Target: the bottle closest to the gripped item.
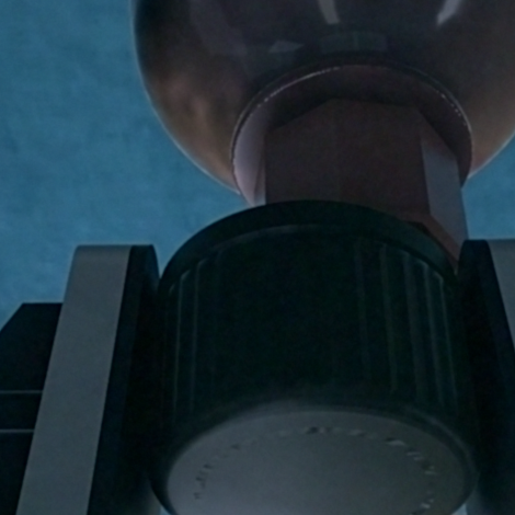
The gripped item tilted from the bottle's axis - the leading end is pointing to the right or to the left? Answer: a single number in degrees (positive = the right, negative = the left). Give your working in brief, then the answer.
Leading end at (309, 310)
10 mm back along its center line: (312, 396)
If it were straight, that would be at (311, 399)
The difference has a component of 1.6 px to the right
At about 10.86 px/mm, that's 1.6 / 10.86 = 0.1 mm
Its rear end leans asin(0.1 / 10) = 1° that way, so its leading end points to the left
Answer: -1

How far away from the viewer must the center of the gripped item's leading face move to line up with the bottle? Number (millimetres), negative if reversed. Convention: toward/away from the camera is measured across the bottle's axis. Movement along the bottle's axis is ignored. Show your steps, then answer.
Leading end at (309, 310), bottle at (361, 278)
Gap along the axis ≈ 12.0 mm
Pushed straight on, it lands at (306, 217)
Its miss has a component of 64.1 px toward the viewer
Scale that way ≈ 5.76 px/mm
Offset = 64.1 / 5.76 = 11.1 mm
Answer: +11.1

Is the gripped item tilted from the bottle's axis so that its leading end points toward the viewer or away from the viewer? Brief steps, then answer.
If it were straight, the gripped item would be seen about 55° from end-on
It's seen about 52° from end-on
Its rear end leans 55 - 52 = 3° toward the viewer, so its leading end points away from the viewer
Answer: away

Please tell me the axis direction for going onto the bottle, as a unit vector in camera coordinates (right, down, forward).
[-0.03, -0.83, 0.56]

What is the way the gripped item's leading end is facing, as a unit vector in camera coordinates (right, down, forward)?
[-0.04, -0.80, 0.59]
